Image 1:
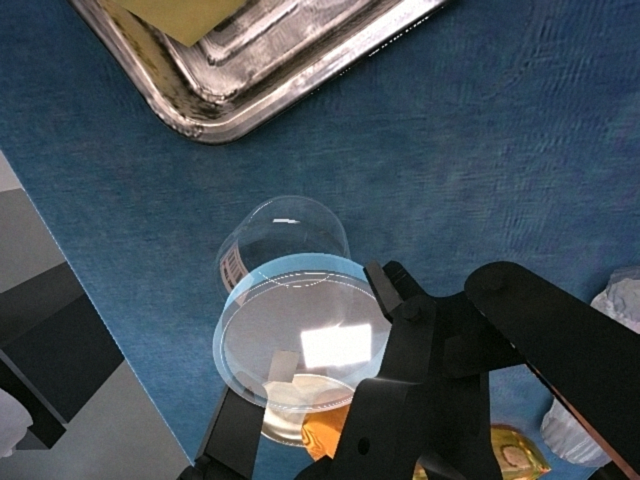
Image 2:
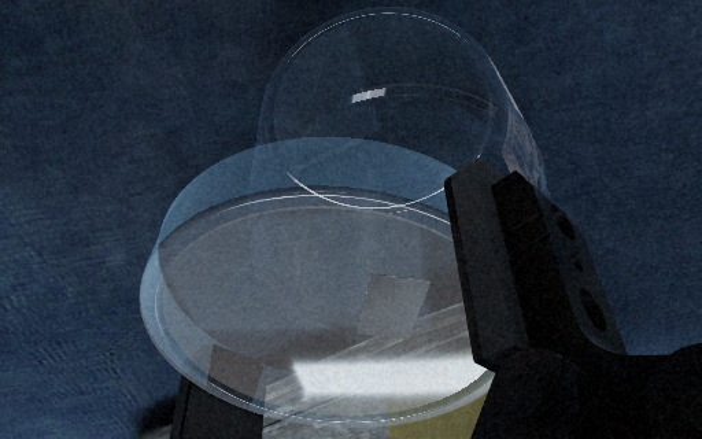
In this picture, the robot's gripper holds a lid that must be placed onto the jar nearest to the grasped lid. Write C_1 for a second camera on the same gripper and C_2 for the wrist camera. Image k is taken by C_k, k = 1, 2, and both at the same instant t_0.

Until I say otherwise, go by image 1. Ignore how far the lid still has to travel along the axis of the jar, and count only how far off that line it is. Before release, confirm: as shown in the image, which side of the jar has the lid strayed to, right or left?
Right
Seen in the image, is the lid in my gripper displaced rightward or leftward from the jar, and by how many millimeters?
Rightward, 17.6 mm
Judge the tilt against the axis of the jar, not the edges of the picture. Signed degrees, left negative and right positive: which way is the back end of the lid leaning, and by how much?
+6°
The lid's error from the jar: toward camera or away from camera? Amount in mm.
Away from camera, 2.8 mm.
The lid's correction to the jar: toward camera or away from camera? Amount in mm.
Toward camera, 2.8 mm.
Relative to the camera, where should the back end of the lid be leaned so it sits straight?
Away from the camera
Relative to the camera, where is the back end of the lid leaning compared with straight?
Toward the camera
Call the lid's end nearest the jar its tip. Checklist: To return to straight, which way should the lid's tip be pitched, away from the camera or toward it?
The tip should be pitched 3° toward the camera.
